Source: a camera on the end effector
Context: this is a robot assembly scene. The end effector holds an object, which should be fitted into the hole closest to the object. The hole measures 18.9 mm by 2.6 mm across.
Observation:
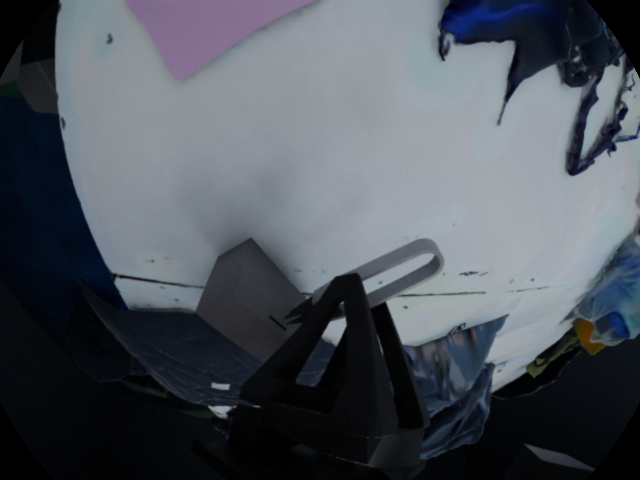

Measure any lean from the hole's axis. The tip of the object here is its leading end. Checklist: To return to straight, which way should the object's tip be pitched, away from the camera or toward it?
The tip should be pitched 8.6° toward the camera.
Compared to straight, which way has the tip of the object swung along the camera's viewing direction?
Away from the camera
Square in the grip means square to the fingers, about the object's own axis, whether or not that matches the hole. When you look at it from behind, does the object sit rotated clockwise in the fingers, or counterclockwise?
clockwise
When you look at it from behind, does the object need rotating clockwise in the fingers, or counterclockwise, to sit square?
counterclockwise
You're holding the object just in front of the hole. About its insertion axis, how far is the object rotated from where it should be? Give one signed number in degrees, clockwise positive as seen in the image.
+11.3°
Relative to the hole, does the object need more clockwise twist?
No.
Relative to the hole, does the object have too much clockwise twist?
Yes.
